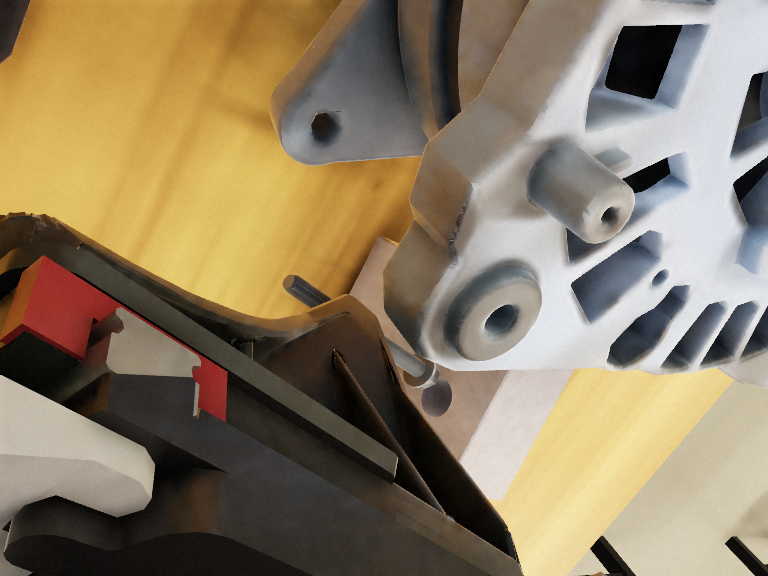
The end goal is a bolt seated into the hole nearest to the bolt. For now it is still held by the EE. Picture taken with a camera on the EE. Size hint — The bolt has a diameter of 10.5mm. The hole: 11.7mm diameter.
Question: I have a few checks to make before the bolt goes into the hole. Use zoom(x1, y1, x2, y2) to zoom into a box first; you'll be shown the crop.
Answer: zoom(360, 280, 510, 430)
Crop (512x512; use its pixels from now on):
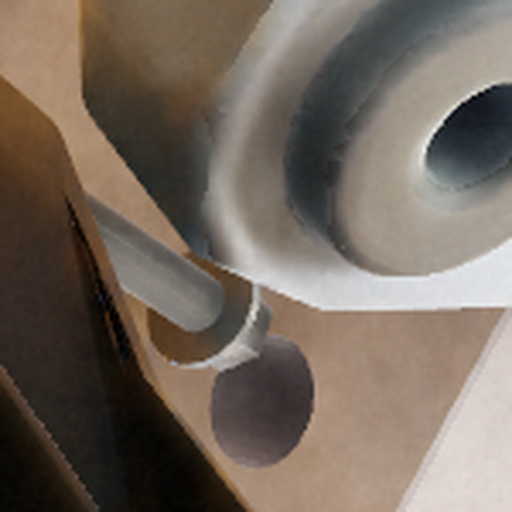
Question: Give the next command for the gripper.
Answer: Swing the bolt's tail end 12° down in the image and 4° farther from the camera, pivoting on its leading end. Shift the bolt 5.2 mm down in the image and 4.1 mm farther from the camera. Then slide it straight in.
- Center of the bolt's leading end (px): [239, 330]
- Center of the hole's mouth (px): [261, 400]
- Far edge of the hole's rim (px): [212, 387]
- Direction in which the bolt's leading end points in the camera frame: [0.58, 0.44, 0.68]
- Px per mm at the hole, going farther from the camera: 8.7
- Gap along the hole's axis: 9.4 mm
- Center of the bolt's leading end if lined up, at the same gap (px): [188, 382]
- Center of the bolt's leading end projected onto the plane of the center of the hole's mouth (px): [311, 350]
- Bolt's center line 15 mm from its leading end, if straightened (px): [115, 296]
